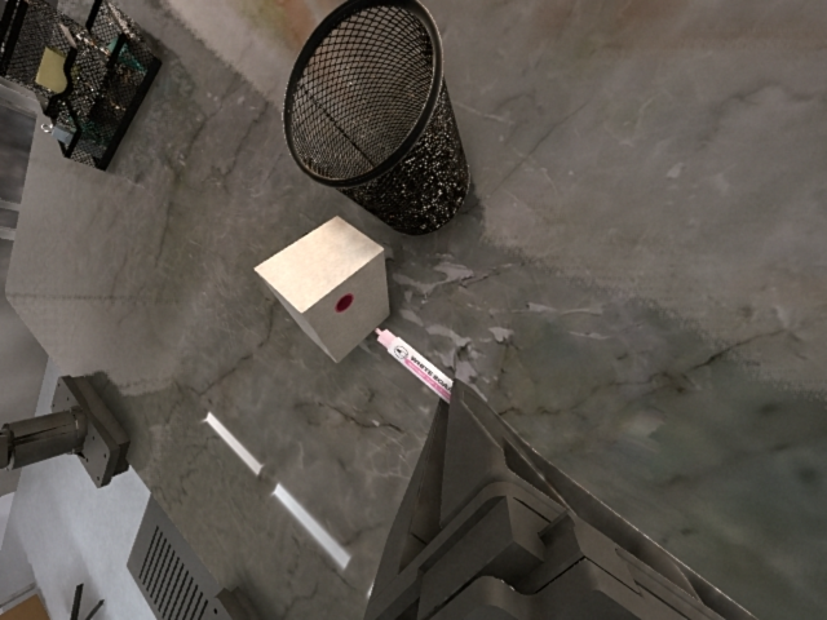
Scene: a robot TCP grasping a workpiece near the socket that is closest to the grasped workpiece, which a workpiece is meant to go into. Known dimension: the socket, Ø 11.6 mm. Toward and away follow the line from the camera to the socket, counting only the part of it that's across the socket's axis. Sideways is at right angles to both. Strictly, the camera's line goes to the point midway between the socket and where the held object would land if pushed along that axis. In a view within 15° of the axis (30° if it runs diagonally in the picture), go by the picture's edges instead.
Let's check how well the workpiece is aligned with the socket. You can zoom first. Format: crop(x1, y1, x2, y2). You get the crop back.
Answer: crop(300, 250, 430, 380)
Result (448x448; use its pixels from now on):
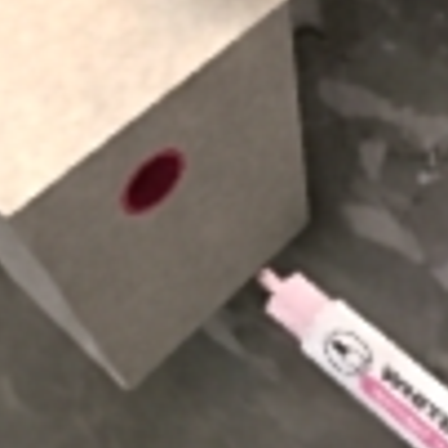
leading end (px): (258, 271)
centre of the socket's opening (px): (154, 182)
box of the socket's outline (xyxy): [127, 154, 179, 209]
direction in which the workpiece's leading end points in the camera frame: [-0.76, -0.58, 0.29]
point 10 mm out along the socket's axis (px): (192, 215)
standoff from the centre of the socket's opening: 25 mm
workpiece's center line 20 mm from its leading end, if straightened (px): (345, 346)
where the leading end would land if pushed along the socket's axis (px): (158, 184)
